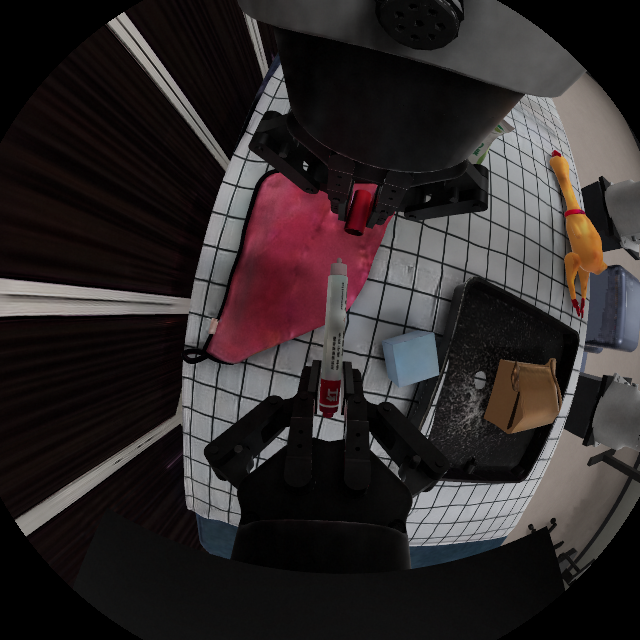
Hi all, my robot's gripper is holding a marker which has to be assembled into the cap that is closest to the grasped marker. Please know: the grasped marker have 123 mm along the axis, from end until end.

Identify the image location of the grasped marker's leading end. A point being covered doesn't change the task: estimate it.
(339, 257)
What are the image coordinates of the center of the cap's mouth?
(353, 232)
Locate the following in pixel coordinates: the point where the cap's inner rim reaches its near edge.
(354, 229)
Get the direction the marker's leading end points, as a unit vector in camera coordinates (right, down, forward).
[0.07, -1.00, 0.04]
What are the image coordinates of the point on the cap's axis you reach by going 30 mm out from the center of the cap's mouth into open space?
(344, 268)
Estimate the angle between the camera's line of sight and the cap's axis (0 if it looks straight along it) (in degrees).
71°
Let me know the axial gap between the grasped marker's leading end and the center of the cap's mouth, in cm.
2.30 cm
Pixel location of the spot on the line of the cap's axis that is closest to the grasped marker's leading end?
(346, 259)
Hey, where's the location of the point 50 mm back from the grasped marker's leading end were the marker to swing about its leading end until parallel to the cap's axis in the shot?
(322, 320)
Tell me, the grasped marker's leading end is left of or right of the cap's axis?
Left
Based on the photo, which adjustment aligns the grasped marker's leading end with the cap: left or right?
Right
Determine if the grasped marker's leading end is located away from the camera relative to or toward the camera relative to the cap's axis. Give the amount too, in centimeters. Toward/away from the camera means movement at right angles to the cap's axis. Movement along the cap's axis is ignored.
Unclear from this view: somewhere between 0.70 cm toward and 0.40 cm away. A closer look or another angle would help.
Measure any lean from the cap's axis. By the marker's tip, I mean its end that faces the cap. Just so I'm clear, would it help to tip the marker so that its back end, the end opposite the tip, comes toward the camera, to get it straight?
No
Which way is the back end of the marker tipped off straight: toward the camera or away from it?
The back end is tipped toward the camera.
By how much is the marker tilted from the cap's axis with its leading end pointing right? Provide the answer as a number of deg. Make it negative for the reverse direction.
-11
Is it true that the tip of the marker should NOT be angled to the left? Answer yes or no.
yes
